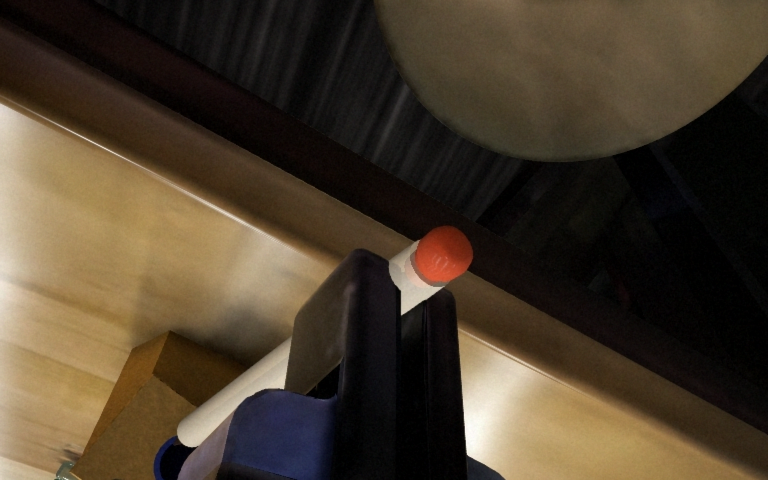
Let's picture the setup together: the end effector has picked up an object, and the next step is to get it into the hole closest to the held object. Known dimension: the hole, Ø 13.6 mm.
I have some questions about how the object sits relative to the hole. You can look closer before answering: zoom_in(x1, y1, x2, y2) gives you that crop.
zoom_in(100, 360, 220, 480)
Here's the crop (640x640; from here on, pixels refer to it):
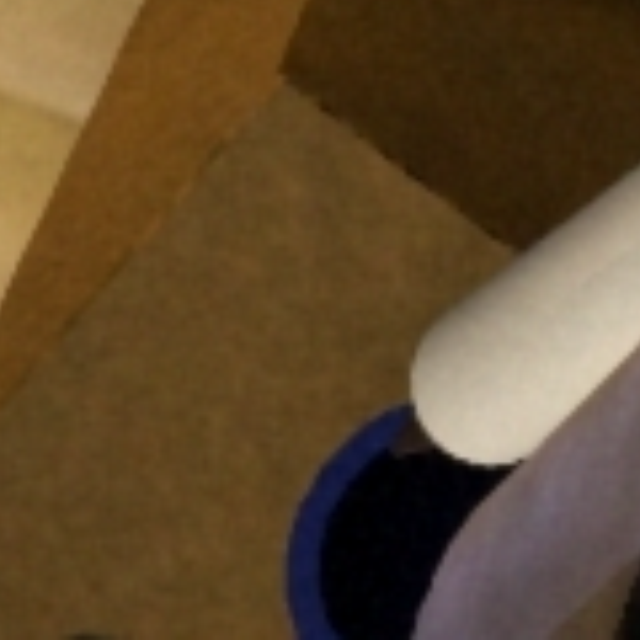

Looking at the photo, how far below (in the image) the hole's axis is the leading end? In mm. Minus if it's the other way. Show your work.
Leading end at [396, 448], hole at [451, 555]
Gap along the axis ≈ 3.4 mm
Pushed straight in, it lands at [392, 447]
Its miss has a component of 109.9 px up in the image
Scale that way ≈ 19.77 px/mm
Offset = 109.9 / 19.77 = 5.6 mm
Answer: -5.6

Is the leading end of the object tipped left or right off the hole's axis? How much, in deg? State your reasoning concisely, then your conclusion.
Leading end at [396, 448]
30 mm back along its center line: [594, 309]
If it were straight, that would be at [444, 462]
The difference has a component of 140.2 px right
At about 22.72 px/mm, that's 140.2 / 22.72 = 6.2 mm
Its back end leans asin(6.2 / 30) = 12° that way, so its leading end points left
Answer: 12 degrees left

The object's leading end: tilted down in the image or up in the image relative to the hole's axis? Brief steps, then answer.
Leading end at [396, 448]
30 mm back along its center line: [594, 309]
If it were straight, that would be at [444, 462]
The difference has a component of 153.3 px up in the image
At about 23.07 px/mm, that's 153.3 / 23.07 = 6.6 mm
Its back end leans asin(6.6 / 30) = 13° that way, so its leading end points down in the image
Answer: Down

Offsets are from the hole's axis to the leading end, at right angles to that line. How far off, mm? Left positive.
3.6 mm

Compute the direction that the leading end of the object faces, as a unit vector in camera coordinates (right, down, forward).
[-0.55, 0.45, 0.71]

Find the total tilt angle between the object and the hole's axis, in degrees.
18
